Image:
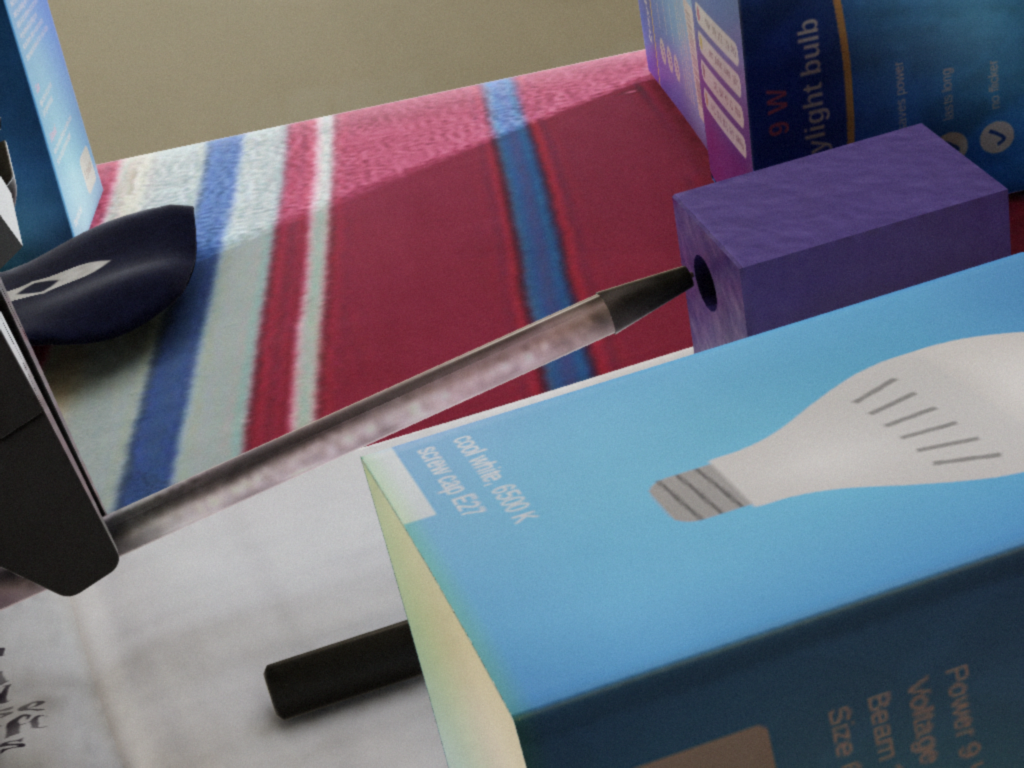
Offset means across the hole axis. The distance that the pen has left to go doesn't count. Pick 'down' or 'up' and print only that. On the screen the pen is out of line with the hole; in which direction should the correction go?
down
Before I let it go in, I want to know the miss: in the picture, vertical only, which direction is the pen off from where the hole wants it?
Up
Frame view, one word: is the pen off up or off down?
up
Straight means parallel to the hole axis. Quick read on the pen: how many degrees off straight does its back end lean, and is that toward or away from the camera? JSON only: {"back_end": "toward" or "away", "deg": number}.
{"back_end": "away", "deg": 2.6}
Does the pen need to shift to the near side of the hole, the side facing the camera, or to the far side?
far
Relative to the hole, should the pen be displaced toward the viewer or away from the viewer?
Away from the viewer
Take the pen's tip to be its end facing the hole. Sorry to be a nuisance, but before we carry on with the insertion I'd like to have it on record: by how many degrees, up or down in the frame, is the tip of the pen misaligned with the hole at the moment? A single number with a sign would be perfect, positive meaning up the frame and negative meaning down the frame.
+7.7°
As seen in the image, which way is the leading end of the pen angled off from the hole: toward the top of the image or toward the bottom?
top
